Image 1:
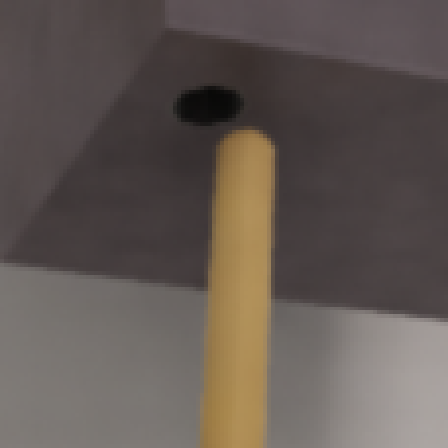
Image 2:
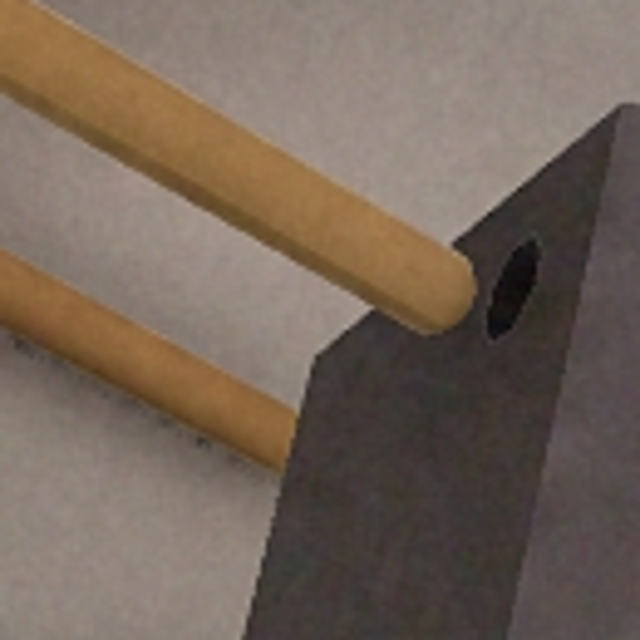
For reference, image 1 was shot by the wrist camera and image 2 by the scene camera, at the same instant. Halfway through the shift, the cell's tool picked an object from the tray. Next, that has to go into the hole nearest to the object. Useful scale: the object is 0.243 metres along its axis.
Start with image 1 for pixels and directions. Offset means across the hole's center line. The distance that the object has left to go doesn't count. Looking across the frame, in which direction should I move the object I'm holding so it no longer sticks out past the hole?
To the left.
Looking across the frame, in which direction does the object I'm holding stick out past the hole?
To the right.
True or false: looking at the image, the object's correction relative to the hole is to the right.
False
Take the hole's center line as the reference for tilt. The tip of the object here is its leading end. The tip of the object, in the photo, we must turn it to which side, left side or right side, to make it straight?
left
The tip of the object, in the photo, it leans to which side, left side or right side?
right
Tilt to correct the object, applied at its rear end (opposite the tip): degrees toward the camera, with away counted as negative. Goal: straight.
-6°
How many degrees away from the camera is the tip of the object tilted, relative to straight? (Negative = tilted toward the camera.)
6°
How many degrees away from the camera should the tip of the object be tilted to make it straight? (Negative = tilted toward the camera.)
-6°
